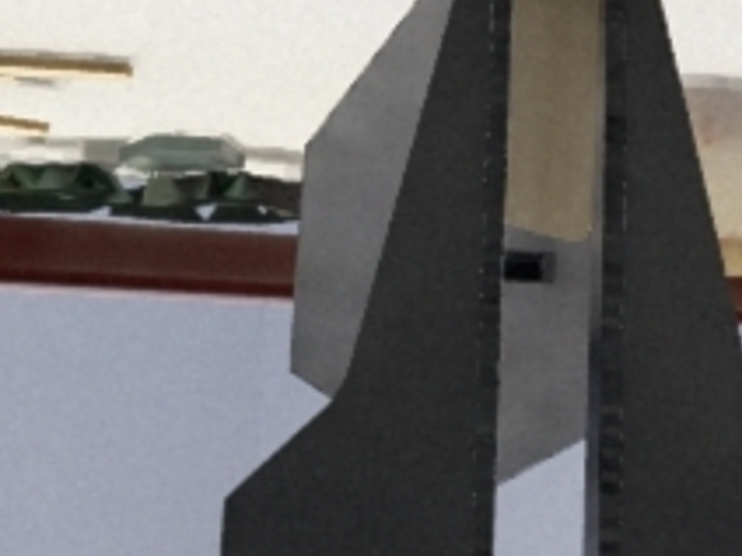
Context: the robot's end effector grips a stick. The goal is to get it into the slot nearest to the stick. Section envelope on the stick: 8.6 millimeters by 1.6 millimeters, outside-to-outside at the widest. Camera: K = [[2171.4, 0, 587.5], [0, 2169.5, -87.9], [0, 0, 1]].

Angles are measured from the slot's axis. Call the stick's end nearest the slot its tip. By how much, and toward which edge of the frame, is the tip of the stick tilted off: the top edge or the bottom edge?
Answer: 14° toward the bottom edge

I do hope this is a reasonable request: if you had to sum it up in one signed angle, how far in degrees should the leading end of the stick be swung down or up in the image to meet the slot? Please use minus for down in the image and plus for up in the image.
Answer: +14°

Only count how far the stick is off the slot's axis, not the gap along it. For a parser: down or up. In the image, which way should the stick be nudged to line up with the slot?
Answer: down

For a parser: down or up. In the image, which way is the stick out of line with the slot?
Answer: up

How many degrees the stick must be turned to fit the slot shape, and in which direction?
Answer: 14° counterclockwise

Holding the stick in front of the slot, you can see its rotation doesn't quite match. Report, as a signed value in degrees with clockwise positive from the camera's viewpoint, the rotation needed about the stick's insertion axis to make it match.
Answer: -14 degrees

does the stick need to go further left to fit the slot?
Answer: yes
